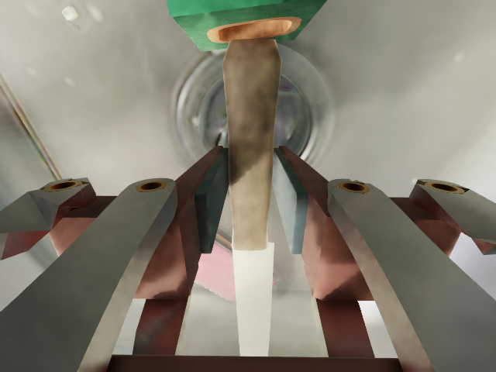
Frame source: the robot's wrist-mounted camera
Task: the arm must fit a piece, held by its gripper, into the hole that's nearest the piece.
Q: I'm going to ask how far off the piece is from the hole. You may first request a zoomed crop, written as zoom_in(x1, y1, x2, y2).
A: zoom_in(100, 0, 370, 270)
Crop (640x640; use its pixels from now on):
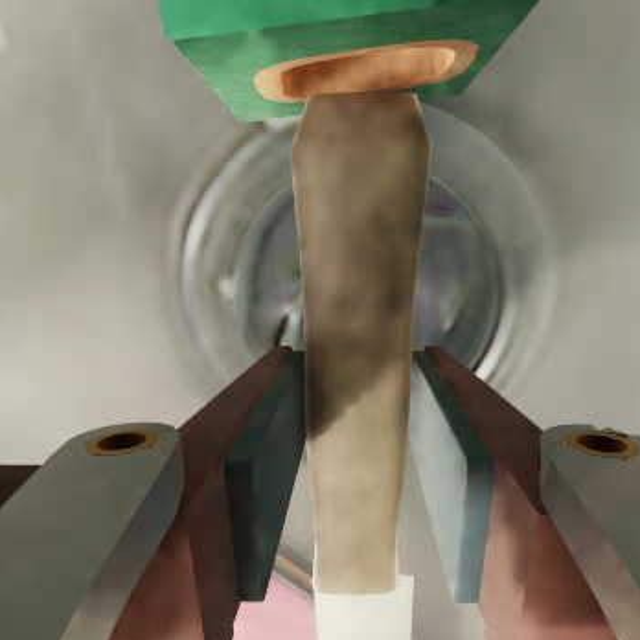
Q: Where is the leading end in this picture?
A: (362, 91)
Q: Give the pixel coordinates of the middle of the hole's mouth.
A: (363, 75)
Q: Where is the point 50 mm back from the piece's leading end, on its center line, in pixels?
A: (358, 376)
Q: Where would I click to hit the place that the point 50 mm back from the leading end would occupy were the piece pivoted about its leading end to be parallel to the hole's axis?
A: (385, 378)
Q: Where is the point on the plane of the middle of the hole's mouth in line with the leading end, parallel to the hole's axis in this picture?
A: (361, 80)
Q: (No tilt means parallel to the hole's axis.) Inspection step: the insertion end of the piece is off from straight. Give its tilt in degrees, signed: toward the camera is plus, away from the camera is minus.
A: 2°
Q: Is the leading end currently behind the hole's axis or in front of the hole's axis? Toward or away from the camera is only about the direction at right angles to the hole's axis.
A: behind
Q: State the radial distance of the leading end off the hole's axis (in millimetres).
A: 2.9 mm
